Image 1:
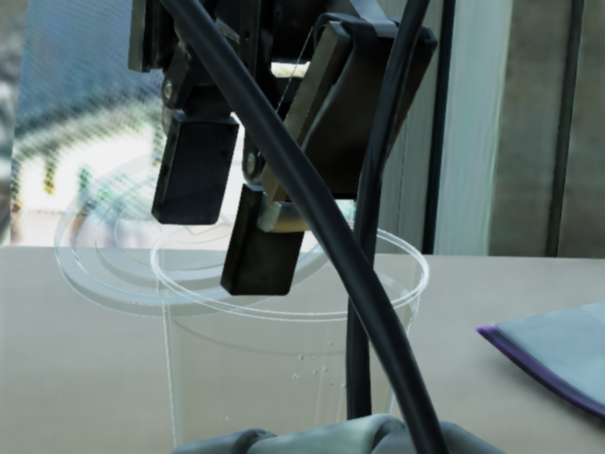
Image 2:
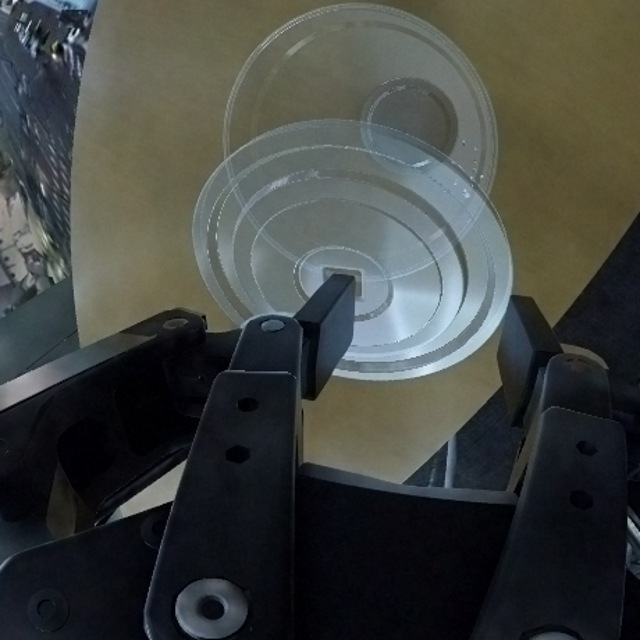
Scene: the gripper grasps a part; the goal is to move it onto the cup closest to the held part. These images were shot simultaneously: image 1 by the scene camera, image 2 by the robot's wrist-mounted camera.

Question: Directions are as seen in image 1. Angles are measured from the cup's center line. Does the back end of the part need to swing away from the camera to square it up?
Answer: Yes
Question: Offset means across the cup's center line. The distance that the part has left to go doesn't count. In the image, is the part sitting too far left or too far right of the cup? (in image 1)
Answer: Left
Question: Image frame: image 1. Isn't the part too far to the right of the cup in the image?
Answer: No
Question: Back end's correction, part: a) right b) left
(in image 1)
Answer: a
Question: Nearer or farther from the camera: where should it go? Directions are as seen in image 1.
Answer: farther
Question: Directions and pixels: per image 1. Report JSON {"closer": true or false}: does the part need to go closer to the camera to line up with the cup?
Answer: {"closer": false}
